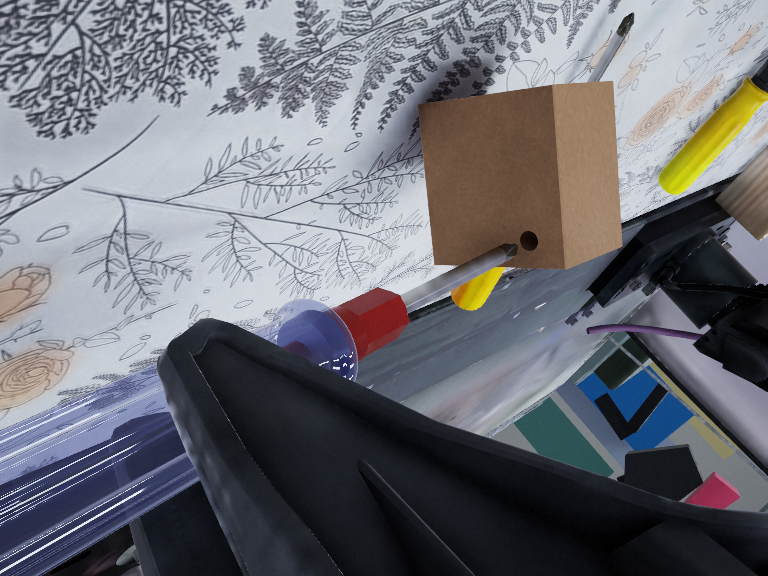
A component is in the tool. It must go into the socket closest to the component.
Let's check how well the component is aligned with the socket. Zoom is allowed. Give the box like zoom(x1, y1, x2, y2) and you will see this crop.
zoom(460, 180, 570, 290)
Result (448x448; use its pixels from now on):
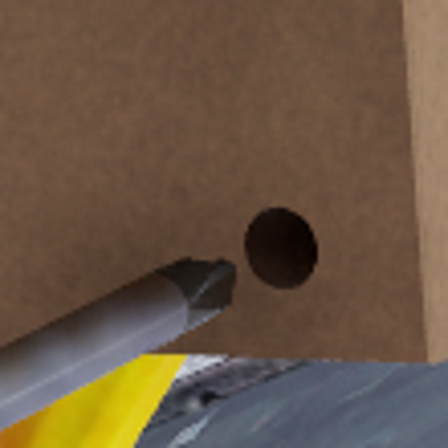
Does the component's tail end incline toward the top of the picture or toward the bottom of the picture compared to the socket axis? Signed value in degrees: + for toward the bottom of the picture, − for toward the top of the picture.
5
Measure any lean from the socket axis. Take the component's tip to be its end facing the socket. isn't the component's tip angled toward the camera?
no
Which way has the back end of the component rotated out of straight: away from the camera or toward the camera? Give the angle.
Toward the camera, 2°
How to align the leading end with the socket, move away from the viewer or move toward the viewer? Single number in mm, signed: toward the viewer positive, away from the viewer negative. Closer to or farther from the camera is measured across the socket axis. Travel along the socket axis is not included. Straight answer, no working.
2
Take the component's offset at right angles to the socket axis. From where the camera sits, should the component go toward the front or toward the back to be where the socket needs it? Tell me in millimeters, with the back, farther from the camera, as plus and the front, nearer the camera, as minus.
-2 mm
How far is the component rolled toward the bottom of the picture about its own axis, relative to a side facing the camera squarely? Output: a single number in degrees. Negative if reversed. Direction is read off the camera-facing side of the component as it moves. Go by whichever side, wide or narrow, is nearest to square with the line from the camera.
24
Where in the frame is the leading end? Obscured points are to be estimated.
[230, 270]
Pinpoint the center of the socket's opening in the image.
[280, 248]
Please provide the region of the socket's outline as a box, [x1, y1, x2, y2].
[244, 206, 317, 289]
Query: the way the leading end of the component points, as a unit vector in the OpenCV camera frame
[0.61, -0.29, 0.74]
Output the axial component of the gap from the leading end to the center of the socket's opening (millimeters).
4 mm
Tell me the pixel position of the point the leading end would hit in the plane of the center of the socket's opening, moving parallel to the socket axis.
[260, 260]
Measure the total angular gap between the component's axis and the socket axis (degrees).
5°
